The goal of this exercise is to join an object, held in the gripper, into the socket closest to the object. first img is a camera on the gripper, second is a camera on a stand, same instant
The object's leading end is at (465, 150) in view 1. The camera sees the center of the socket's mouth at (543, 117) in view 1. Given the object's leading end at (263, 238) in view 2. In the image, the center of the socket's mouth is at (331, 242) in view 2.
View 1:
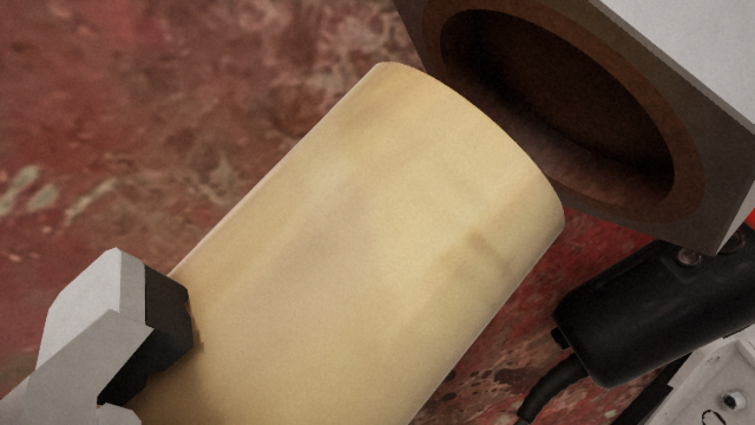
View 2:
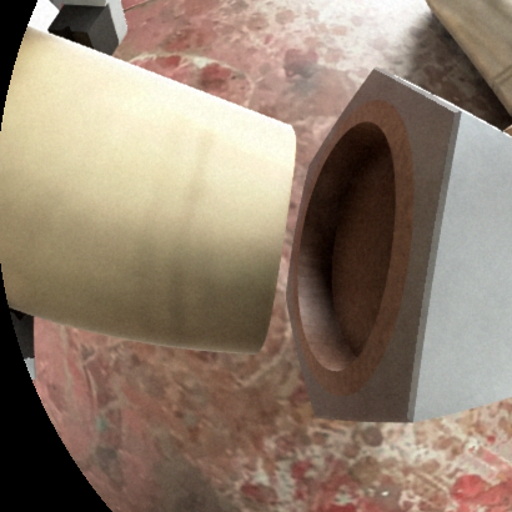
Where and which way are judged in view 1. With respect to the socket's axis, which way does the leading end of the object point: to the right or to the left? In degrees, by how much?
right, 0.5 deg
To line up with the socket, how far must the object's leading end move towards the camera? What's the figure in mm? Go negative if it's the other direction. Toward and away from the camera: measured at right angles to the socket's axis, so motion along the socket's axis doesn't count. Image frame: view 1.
7.7
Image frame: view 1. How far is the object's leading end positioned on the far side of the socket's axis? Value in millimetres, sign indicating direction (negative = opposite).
7.7
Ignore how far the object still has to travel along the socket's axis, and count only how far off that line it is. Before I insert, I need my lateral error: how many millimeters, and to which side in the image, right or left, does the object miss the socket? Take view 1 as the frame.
8.3 mm, left
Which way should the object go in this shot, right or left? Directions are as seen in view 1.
It should go right.
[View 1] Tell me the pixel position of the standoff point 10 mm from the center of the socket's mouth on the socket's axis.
(513, 151)
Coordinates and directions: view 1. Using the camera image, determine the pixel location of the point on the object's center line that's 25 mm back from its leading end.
(393, 230)
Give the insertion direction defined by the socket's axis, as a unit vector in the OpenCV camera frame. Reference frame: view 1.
[0.66, -0.75, 0.06]
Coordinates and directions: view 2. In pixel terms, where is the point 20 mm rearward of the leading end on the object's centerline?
(188, 220)
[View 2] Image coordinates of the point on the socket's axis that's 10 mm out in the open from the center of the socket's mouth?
(291, 234)
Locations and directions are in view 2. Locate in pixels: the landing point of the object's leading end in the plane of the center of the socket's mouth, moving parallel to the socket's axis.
(316, 248)
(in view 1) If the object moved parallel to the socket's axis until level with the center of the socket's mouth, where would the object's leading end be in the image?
(505, 104)
